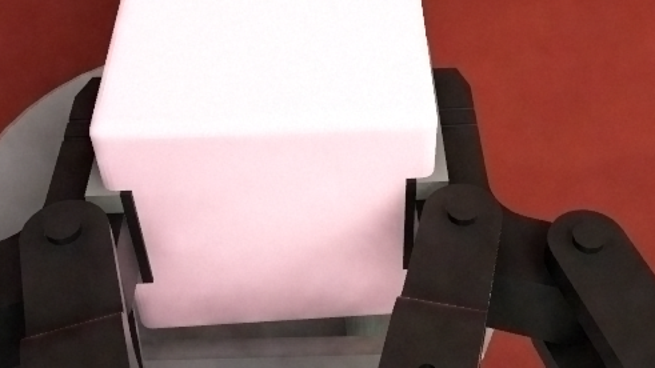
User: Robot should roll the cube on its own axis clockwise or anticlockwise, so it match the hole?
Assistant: anticlockwise

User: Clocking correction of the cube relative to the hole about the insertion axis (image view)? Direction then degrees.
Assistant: CCW 4 deg

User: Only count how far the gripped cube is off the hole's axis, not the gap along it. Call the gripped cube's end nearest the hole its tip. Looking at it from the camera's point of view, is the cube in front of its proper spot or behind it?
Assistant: front

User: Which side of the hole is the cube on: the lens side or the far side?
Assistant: the lens side

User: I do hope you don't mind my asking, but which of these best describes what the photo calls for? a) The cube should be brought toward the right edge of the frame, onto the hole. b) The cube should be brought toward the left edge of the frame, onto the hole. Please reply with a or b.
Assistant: b

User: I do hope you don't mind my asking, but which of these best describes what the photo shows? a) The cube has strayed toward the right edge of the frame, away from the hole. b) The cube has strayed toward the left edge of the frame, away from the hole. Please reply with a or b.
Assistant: a

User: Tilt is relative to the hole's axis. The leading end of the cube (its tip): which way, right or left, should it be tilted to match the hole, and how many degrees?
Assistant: Left, 12°

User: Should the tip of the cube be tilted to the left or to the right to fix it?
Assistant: The tip should be tilted to the left.
